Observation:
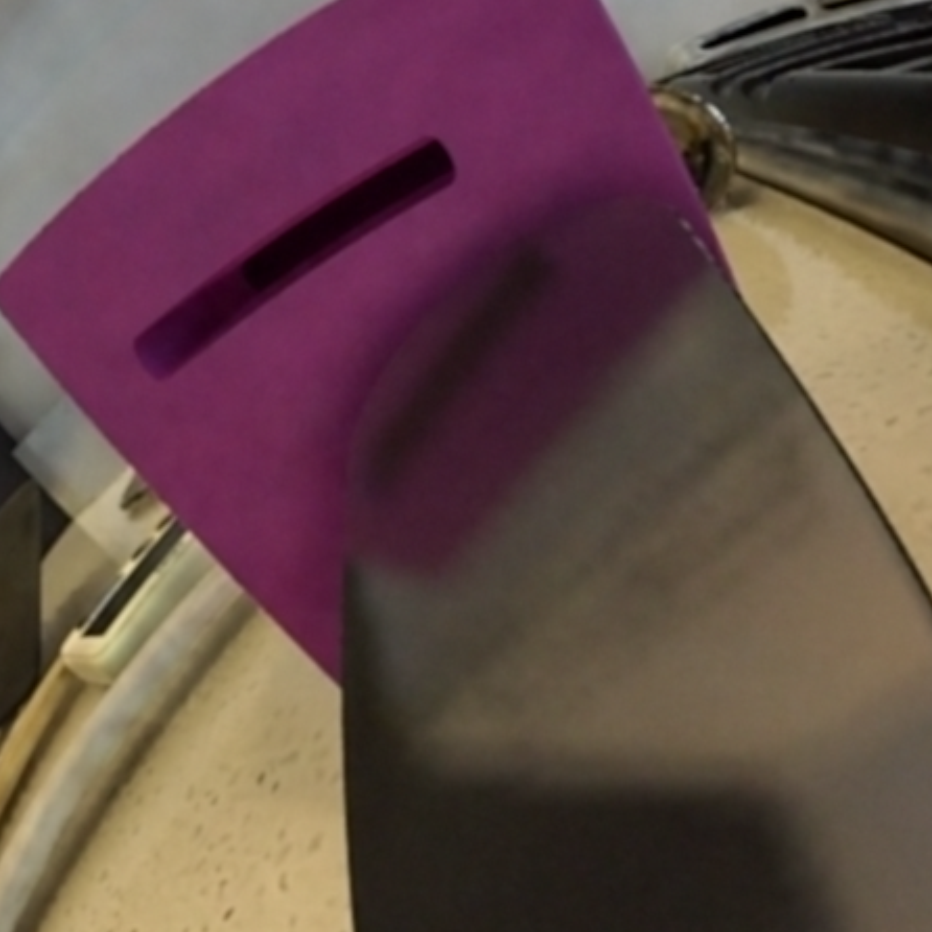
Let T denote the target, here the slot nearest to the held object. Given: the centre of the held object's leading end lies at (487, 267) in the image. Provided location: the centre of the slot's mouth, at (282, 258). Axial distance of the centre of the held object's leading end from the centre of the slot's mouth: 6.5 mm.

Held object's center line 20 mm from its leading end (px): (512, 411)
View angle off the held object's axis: 24.5°
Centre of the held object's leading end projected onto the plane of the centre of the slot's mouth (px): (484, 255)

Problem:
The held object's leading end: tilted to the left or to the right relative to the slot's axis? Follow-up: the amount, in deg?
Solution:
1.2° left

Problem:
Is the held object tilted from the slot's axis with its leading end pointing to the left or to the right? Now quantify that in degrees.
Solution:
1.2° left

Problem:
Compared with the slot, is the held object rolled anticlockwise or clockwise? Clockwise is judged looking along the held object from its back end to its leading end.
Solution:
Anticlockwise

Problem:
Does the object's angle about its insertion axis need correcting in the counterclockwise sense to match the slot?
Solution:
No.

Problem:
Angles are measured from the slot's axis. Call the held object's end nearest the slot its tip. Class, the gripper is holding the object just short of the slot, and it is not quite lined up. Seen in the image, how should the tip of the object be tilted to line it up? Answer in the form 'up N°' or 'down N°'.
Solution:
down 14.8°

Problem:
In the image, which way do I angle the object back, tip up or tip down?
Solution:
Tip down
